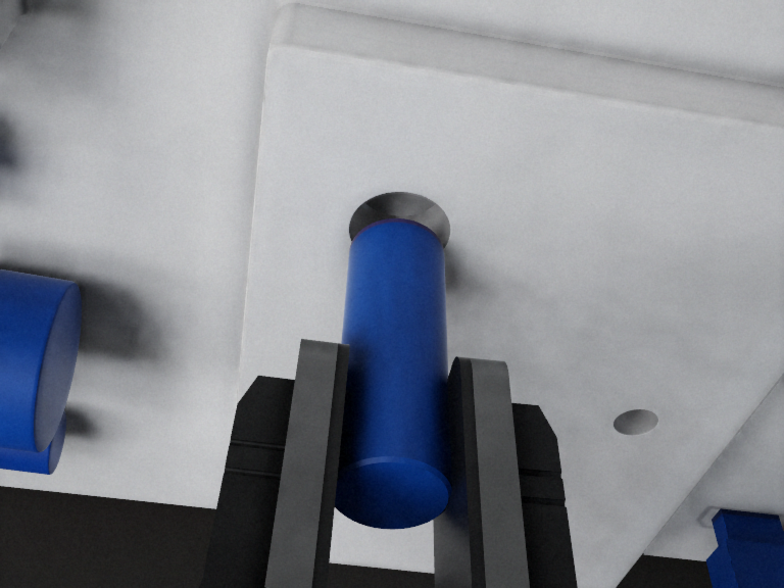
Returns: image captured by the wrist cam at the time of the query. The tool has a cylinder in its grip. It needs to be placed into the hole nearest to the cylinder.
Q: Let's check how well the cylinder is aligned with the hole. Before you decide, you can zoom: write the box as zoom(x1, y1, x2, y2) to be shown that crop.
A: zoom(140, 80, 570, 510)
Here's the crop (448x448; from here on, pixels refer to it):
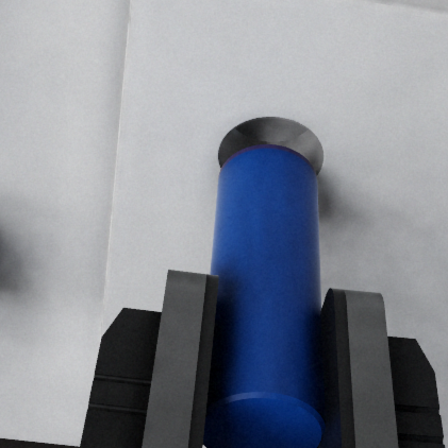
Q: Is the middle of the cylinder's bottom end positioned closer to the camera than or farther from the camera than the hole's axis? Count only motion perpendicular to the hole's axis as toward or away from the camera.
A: farther
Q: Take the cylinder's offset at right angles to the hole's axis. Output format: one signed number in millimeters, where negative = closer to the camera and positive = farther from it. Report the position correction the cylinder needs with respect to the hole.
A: -4.4
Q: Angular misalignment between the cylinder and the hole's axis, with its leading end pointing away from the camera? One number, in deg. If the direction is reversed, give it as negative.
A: 3
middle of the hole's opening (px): (270, 158)
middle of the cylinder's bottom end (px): (267, 181)
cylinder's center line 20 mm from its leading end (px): (265, 268)
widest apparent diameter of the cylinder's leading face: 99 px
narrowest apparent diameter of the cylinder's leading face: 75 px
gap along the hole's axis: 0.8 mm
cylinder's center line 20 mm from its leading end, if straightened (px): (265, 273)
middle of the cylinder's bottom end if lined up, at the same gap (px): (270, 161)
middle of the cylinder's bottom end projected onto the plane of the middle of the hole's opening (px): (267, 178)
